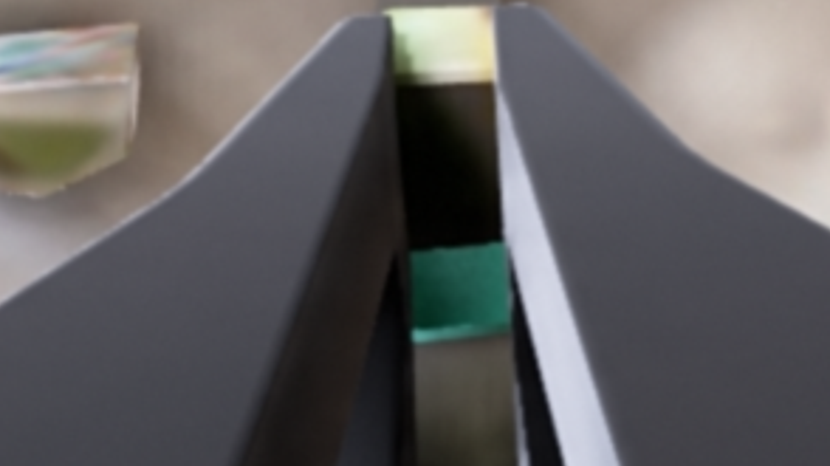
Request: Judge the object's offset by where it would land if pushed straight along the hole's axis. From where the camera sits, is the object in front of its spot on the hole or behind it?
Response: in front

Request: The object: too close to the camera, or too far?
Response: Too close
